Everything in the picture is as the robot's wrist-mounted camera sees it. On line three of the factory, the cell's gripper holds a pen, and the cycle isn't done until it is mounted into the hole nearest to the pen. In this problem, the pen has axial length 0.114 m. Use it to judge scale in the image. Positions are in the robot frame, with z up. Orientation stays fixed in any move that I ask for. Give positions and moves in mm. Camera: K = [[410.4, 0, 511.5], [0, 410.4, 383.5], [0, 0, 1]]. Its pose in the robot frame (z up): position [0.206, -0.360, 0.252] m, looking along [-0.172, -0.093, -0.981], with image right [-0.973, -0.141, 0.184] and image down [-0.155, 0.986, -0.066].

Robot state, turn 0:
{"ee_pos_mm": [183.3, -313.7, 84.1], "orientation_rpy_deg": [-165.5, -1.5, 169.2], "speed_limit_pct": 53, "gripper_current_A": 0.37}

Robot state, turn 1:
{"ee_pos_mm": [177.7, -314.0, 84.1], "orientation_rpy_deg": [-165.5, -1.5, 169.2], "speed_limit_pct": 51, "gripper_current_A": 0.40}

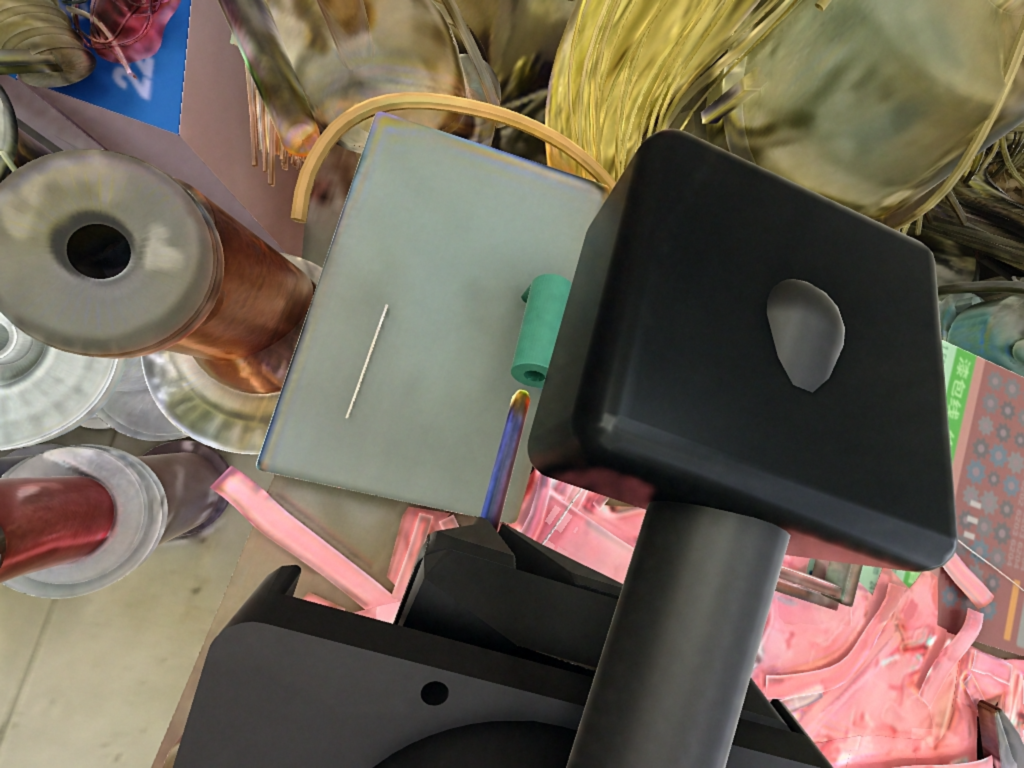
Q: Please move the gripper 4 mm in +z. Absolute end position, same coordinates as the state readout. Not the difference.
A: [177.7, -314.0, 88.1]
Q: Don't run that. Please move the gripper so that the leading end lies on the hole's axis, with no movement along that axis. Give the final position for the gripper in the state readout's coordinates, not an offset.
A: [174.8, -315.1, 88.3]
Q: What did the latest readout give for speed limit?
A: 51%
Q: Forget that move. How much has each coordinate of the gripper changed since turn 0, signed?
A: [-5.6, -0.3, 0.0]
